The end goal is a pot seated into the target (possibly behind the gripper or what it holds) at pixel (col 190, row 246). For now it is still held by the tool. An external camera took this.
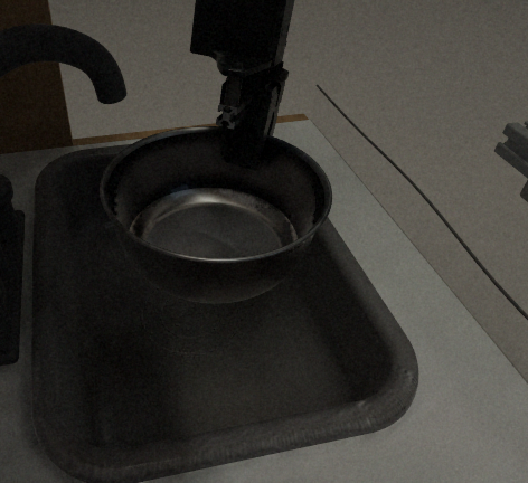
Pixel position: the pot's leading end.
x=212, y=248

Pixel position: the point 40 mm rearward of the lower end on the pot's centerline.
x=214, y=192

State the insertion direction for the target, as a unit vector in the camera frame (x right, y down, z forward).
[0.01, 0.74, 0.67]

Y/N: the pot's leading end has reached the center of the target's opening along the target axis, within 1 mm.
yes

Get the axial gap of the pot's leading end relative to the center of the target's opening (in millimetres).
0.3 mm

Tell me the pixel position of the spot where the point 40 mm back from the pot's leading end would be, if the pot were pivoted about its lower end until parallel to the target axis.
x=214, y=192

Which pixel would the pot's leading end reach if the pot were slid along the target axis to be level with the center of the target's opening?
x=212, y=248

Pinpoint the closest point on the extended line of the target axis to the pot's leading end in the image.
x=190, y=245

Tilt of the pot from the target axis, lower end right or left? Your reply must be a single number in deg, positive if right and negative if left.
0

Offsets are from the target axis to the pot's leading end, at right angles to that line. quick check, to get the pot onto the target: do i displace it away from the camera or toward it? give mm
away from the camera, 1.7 mm

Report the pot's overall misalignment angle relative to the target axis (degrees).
0°
